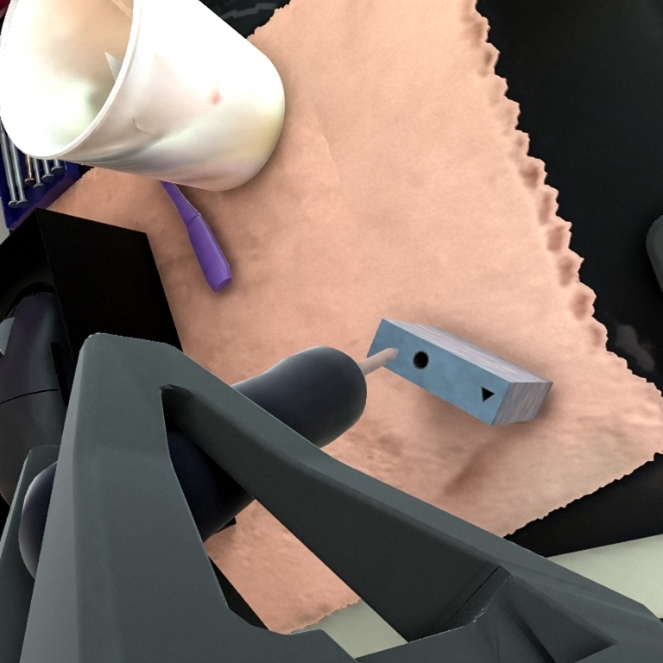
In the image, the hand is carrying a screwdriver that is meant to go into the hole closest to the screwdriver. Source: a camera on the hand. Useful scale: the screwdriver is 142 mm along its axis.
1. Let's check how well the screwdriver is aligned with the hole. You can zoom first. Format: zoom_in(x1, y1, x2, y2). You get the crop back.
zoom_in(330, 290, 470, 430)
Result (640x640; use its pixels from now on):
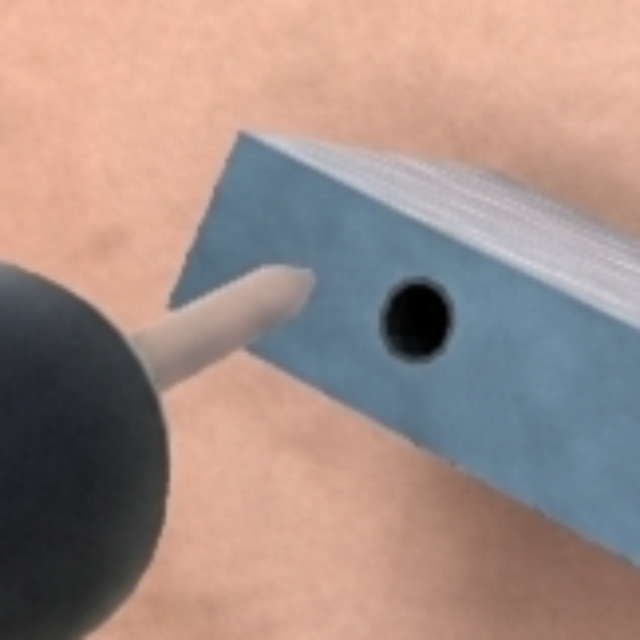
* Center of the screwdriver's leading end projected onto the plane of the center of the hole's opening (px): [396, 284]
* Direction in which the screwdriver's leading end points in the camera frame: [0.38, -0.14, 0.92]
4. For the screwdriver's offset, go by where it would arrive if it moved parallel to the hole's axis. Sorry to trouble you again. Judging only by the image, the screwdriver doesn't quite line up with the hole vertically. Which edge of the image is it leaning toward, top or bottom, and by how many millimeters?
Top, 2.5 mm
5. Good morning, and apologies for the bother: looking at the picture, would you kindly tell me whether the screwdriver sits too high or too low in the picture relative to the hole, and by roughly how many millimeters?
Too high, by 2.5 mm
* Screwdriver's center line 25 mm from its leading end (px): [192, 344]
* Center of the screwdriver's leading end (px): [307, 277]
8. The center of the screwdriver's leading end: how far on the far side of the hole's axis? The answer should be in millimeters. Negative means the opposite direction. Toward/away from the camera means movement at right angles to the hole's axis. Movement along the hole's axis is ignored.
1.8
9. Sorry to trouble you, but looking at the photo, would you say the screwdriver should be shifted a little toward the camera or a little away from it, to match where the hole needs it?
toward
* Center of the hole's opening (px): [417, 320]
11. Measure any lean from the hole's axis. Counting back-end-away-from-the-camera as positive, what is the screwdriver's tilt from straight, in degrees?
-13 degrees
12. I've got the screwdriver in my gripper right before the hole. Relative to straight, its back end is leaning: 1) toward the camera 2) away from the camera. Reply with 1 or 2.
1
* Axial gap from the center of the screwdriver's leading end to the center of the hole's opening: 13.5 mm
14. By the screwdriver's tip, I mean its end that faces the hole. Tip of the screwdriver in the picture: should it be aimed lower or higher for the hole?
lower
